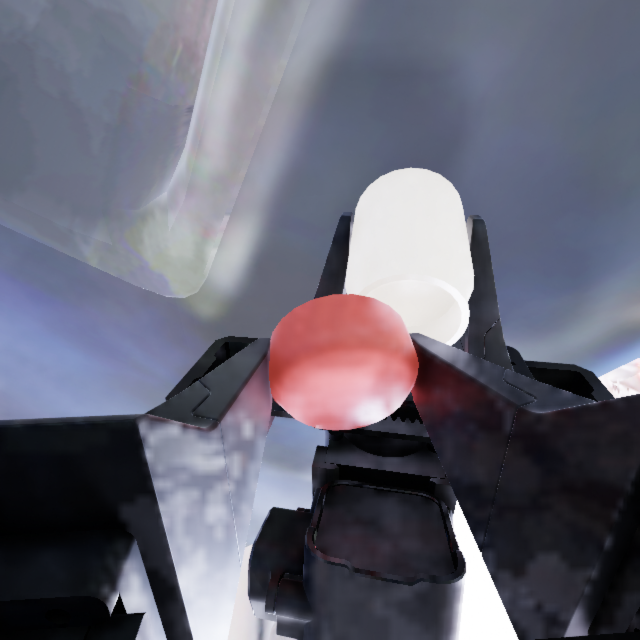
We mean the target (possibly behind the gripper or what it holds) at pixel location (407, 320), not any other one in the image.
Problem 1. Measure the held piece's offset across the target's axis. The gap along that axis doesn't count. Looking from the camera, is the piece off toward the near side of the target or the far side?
Far side
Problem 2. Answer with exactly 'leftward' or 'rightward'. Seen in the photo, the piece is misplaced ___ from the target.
leftward
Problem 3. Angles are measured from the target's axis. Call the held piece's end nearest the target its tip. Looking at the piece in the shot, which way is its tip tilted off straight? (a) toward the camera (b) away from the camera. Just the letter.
b
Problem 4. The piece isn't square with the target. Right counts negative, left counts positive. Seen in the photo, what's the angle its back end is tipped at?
-14°
